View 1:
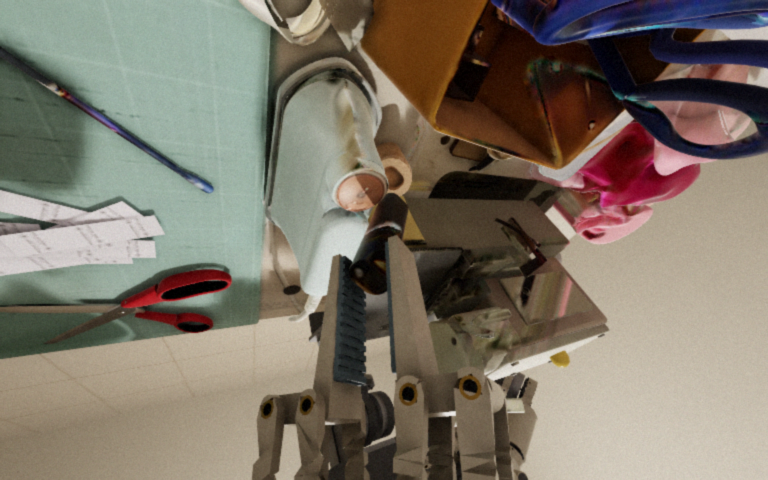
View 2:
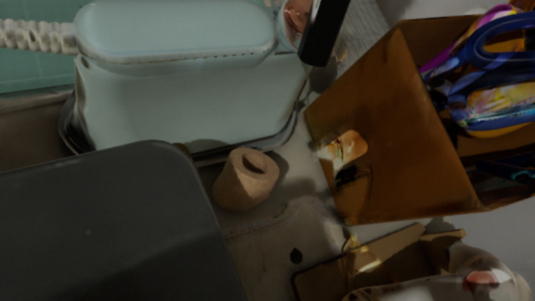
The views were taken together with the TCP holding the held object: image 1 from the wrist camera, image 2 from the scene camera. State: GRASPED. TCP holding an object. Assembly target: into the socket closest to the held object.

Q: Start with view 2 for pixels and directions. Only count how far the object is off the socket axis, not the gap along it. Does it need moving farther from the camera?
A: Yes.
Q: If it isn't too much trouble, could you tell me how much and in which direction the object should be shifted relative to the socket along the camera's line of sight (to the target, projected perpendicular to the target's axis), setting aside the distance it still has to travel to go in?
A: 4.2 mm away from the camera
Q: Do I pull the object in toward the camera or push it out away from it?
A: Push it out away from the camera, 4.2 mm.
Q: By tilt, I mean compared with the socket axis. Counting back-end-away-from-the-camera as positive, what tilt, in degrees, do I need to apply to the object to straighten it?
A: 5 degrees
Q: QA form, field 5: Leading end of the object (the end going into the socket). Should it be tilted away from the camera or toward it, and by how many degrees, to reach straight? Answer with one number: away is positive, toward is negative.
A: -5°
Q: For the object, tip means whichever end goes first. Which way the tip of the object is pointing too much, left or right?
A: It points too much to the right.
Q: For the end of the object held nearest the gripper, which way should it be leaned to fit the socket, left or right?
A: right
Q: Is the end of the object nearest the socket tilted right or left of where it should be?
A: right
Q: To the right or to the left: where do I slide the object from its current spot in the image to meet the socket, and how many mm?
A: To the left, 5.4 mm
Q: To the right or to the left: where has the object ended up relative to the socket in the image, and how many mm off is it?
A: To the right, 5.4 mm
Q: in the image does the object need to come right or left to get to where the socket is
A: left
